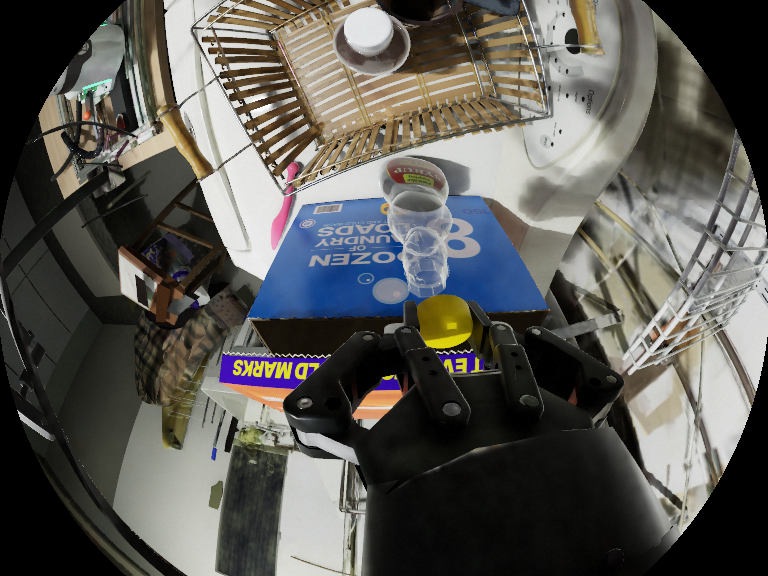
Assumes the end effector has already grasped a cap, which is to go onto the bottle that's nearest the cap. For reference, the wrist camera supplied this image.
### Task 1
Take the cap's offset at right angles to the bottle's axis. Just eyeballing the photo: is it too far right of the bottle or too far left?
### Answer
It's too far right.

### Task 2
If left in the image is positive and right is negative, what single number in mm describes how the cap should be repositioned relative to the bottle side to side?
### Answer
+6.7 mm

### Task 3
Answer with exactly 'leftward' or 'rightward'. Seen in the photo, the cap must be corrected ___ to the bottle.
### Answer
leftward

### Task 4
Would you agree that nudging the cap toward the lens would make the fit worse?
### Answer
Yes
